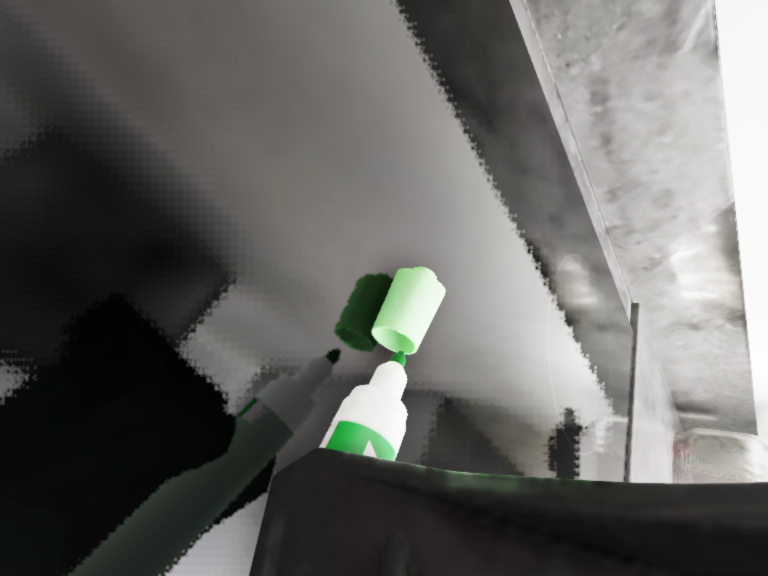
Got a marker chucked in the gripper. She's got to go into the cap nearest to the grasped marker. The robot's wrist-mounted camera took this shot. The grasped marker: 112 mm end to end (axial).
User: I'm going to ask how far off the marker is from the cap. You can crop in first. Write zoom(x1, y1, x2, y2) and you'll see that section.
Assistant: zoom(320, 290, 480, 450)
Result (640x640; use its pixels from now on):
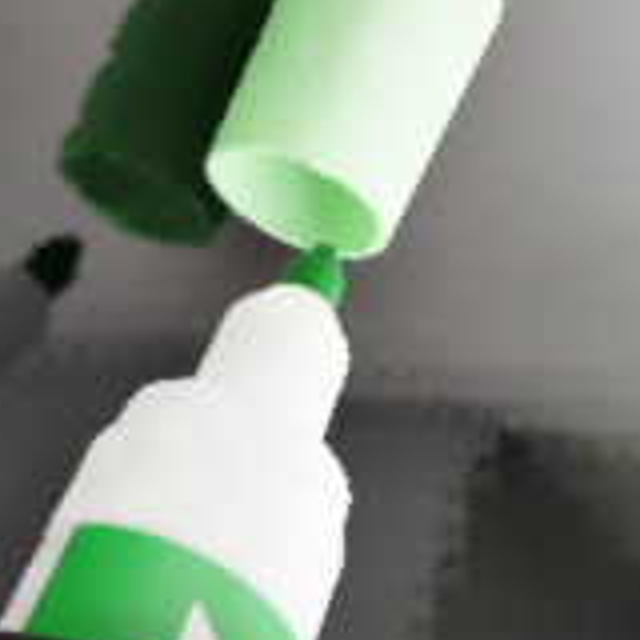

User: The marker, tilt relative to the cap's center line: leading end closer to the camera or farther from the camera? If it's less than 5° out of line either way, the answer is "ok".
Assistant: farther

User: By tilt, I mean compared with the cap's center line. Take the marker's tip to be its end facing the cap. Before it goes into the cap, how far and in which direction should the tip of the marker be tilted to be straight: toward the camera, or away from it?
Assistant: 16° toward the camera

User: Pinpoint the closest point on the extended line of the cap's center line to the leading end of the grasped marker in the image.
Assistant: (275, 244)

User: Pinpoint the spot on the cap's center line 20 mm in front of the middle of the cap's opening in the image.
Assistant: (186, 434)

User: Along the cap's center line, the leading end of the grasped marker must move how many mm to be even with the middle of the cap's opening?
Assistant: 4 mm

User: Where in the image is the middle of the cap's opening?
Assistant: (295, 203)

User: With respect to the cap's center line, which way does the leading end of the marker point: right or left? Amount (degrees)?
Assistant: 0°

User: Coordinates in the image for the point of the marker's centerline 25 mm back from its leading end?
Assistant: (201, 536)

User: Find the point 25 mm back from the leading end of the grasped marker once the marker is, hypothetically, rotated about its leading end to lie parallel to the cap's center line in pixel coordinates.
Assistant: (184, 569)

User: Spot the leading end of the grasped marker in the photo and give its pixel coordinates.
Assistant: (326, 249)

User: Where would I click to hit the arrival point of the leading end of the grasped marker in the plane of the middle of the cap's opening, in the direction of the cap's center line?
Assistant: (346, 206)

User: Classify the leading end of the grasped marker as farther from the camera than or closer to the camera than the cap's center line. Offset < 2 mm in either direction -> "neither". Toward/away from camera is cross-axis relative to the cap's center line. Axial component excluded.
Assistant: closer

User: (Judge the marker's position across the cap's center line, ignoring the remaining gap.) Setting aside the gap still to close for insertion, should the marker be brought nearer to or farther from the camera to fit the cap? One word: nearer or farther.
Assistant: farther

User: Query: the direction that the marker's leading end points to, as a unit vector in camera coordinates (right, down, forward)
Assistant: [0.35, -0.59, 0.73]

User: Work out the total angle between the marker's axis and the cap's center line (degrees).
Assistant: 16°
